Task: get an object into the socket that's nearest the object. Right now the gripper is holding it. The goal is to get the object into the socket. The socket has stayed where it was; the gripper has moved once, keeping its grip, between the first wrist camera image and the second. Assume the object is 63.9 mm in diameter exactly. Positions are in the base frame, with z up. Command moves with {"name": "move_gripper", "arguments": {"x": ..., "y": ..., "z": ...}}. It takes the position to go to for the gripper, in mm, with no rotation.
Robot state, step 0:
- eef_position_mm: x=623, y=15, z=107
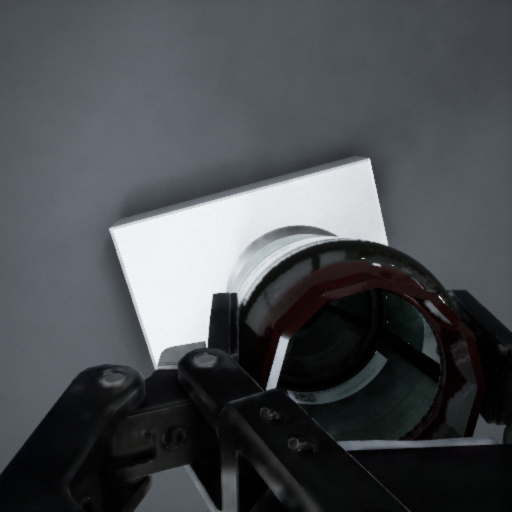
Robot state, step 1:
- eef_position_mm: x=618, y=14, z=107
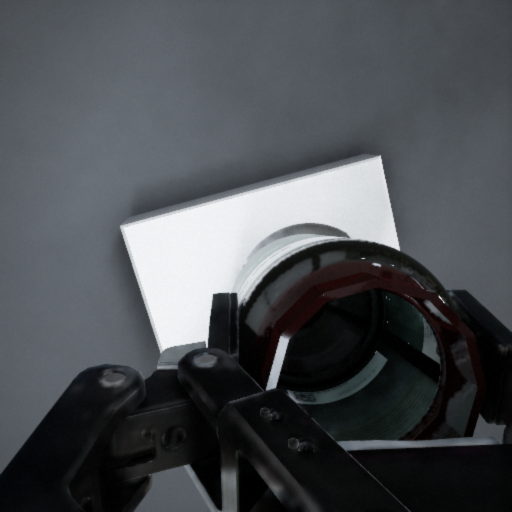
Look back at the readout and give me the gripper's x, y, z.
x=618, y=14, z=107

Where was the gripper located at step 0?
x=623, y=15, z=107
